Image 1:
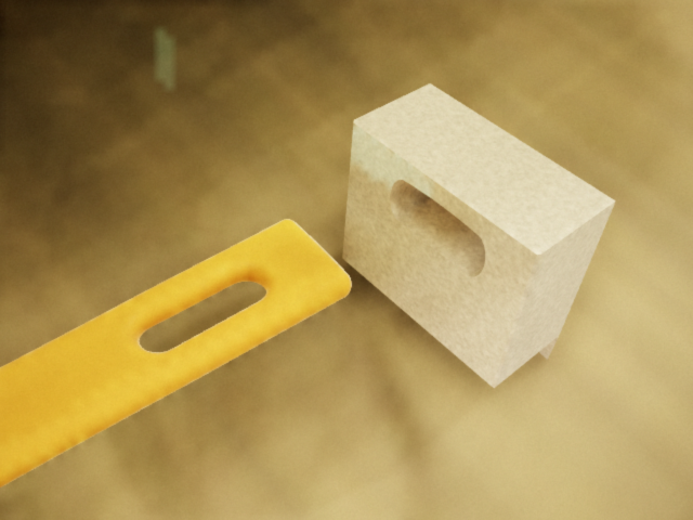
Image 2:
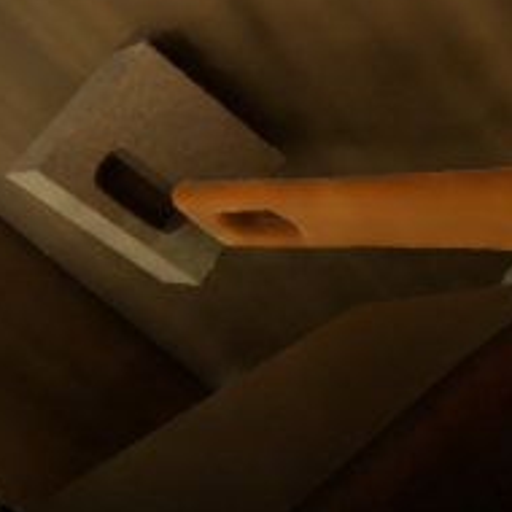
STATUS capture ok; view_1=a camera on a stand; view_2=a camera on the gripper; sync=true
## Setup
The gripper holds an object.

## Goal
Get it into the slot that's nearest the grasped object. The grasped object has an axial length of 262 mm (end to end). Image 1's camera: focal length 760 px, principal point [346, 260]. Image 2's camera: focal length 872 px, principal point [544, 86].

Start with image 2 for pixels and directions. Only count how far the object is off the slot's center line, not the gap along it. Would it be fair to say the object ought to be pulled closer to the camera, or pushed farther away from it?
pulled

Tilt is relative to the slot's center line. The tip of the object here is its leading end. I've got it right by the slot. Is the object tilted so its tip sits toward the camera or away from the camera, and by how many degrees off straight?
Tip toward the camera, 4°

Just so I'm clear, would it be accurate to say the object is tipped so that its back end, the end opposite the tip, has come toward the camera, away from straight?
No

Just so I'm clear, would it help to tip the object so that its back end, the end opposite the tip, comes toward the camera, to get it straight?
Yes

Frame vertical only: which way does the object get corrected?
Toward the top
